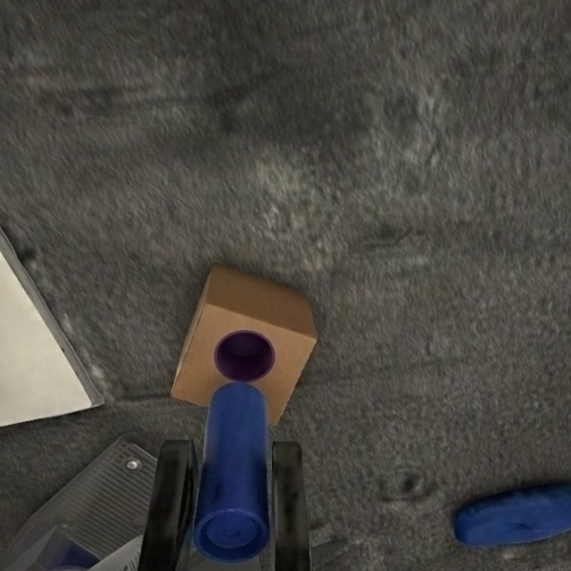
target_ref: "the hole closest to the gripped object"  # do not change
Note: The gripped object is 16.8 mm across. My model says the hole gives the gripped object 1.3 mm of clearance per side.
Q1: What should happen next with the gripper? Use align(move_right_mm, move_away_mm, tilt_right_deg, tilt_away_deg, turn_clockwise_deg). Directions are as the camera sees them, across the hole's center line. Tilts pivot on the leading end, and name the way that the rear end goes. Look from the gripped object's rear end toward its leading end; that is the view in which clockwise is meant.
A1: align(1.7, 0.6, 0, 0, 0)
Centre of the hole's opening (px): [244, 357]
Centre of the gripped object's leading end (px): [237, 405]
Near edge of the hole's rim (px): [245, 332]
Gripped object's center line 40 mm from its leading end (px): [232, 519]
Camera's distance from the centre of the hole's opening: 17.1 cm
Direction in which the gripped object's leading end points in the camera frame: [-0.06, -0.39, 0.92]
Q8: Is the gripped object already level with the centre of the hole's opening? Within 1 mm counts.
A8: No
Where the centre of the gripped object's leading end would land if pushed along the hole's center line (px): [239, 355]
